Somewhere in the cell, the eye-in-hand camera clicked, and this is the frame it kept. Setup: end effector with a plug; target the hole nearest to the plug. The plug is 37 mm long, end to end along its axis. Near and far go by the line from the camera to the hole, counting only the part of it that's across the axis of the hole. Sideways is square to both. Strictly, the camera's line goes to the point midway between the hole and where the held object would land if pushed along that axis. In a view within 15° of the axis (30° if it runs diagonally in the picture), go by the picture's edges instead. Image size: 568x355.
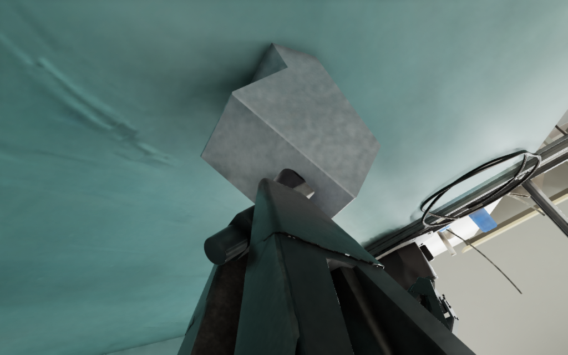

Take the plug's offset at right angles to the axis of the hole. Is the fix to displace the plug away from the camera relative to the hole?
Yes
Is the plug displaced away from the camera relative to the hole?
No
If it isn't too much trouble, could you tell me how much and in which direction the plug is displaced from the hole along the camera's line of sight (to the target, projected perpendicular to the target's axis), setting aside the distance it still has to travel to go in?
3 mm toward the camera
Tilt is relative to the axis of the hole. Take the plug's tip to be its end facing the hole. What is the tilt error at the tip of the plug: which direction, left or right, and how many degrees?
Right, 12°
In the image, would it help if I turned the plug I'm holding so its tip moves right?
No
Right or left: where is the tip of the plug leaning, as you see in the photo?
right
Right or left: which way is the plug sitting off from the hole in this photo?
right
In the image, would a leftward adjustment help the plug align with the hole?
Yes
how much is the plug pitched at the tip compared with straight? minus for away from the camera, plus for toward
-7°
